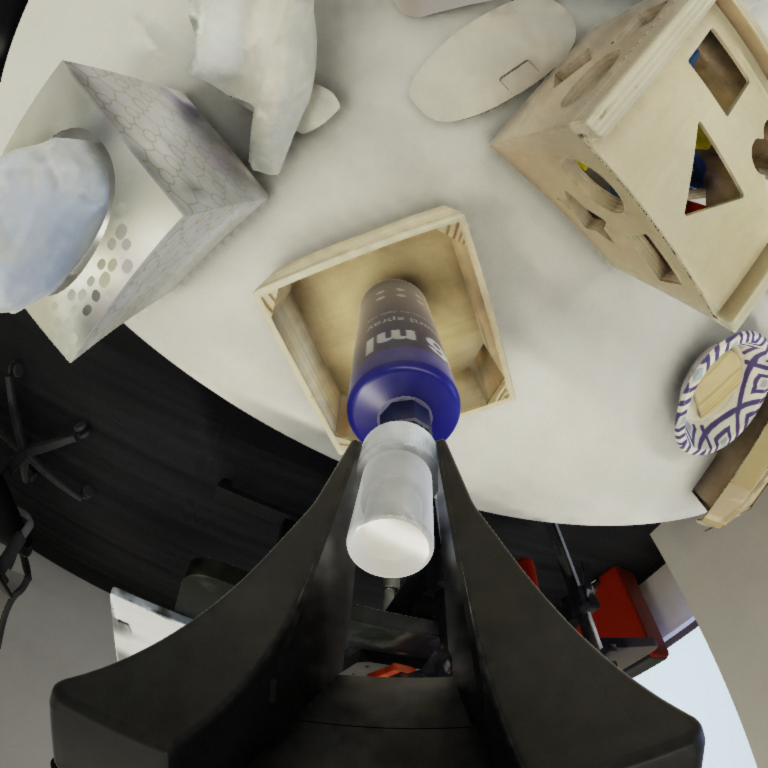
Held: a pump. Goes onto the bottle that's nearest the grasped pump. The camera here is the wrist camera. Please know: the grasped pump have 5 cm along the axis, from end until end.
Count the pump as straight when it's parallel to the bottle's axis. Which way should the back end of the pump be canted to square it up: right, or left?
It should be canted right.
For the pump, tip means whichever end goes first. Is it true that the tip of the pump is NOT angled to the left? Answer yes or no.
yes
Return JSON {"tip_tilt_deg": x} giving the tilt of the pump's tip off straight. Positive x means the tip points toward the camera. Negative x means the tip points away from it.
{"tip_tilt_deg": -13}
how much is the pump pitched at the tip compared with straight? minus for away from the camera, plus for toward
-13°
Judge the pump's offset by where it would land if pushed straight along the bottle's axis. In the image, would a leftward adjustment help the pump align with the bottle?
No
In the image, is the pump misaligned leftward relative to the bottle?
Yes
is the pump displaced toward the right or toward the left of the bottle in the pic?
toward the left
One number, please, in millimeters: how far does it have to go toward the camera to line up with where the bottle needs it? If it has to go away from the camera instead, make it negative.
-6.1 mm
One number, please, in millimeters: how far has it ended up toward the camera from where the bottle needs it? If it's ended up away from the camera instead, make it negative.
+6.1 mm
